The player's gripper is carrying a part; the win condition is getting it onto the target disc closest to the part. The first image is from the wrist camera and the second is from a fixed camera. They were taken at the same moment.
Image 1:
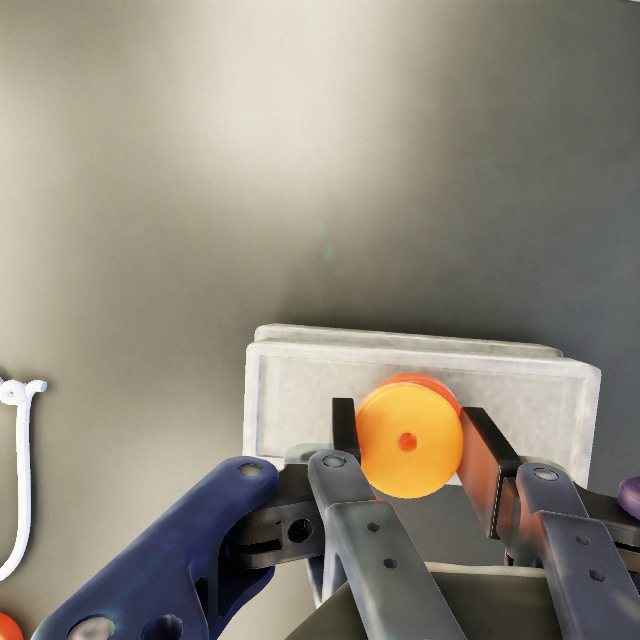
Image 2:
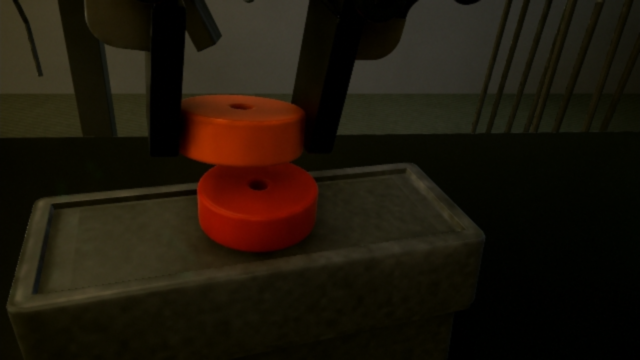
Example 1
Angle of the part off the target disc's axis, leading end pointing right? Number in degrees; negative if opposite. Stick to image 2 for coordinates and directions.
-2
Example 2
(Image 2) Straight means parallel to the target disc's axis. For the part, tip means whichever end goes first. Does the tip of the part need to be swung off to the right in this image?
Yes.
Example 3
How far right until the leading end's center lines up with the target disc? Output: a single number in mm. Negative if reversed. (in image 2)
5.1
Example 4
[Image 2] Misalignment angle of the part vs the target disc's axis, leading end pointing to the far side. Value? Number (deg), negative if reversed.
-11
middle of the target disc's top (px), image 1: [414, 428]
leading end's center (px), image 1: [402, 435]
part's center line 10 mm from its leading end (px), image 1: [407, 441]
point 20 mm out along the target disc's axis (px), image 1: [420, 450]
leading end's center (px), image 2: [240, 148]
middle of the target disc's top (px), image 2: [258, 183]
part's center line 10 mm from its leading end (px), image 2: [241, 112]
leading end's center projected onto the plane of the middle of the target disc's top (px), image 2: [240, 183]
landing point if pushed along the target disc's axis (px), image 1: [400, 423]
